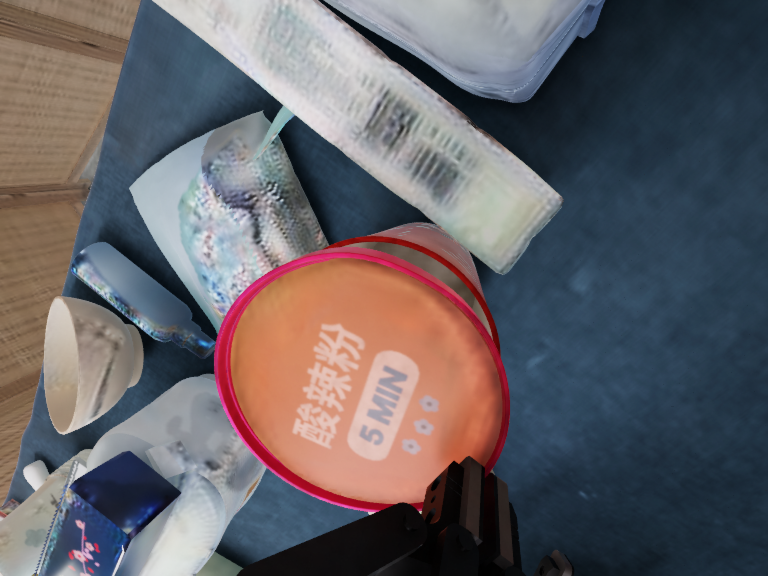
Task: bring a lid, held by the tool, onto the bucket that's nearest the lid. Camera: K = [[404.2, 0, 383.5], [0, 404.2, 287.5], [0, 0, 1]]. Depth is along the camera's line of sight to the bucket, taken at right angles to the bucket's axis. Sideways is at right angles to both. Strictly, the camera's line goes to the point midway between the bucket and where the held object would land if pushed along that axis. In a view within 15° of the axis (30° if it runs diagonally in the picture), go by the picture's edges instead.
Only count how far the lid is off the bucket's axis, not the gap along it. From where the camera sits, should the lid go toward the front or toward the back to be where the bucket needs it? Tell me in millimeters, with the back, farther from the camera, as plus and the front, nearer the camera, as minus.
-4.8 mm
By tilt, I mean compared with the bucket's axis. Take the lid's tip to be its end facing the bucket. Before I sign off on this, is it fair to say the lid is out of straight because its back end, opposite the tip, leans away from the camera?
No
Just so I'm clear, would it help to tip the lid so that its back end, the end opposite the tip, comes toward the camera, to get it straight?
No
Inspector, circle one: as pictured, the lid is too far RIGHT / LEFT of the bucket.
Left
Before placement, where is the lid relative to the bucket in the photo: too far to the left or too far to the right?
It's too far to the left.
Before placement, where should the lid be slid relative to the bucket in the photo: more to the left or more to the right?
It should be slid more to the right.
